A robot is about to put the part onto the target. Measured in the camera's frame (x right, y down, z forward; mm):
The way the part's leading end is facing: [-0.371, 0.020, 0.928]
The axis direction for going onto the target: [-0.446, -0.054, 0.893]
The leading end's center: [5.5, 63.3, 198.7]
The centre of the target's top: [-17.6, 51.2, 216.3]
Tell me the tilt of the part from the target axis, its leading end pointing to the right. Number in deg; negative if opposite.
5
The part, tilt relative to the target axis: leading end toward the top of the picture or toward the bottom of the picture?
Down
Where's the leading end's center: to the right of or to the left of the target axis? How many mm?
12.6 mm right
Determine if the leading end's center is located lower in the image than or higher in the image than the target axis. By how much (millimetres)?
11.1 mm lower
